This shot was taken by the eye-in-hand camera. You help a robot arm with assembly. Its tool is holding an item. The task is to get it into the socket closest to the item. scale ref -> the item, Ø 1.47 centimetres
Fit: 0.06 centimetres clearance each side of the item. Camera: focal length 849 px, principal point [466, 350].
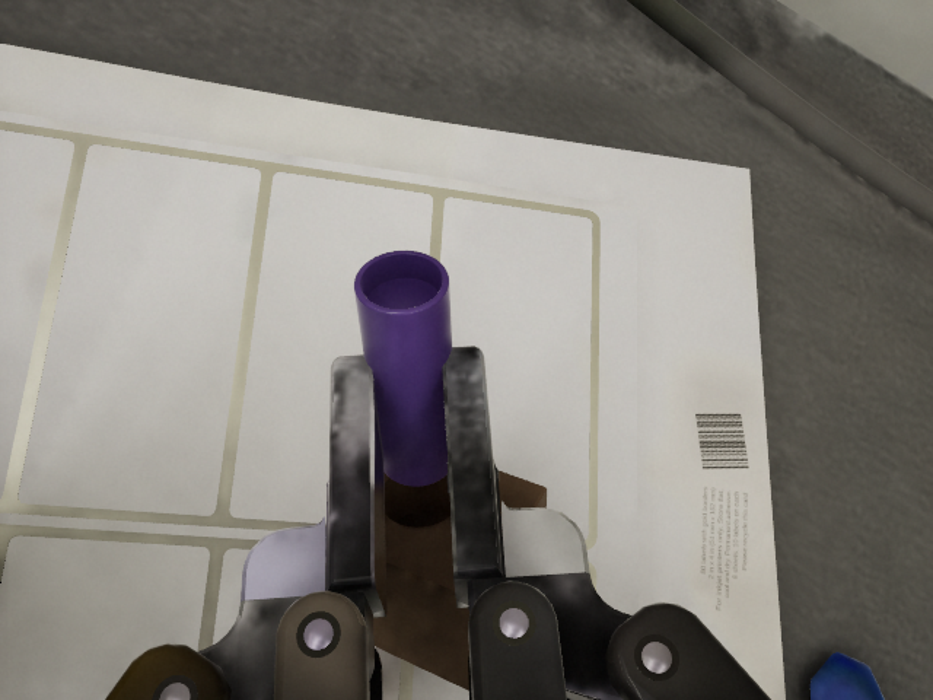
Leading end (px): [417, 454]
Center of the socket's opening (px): [420, 495]
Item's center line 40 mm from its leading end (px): [403, 299]
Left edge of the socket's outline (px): [379, 499]
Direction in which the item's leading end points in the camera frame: [0.01, 0.68, 0.73]
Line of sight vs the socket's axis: 42 degrees
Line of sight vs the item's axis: 36 degrees
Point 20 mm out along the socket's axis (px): [413, 419]
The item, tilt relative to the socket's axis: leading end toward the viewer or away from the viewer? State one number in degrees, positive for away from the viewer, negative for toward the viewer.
+9
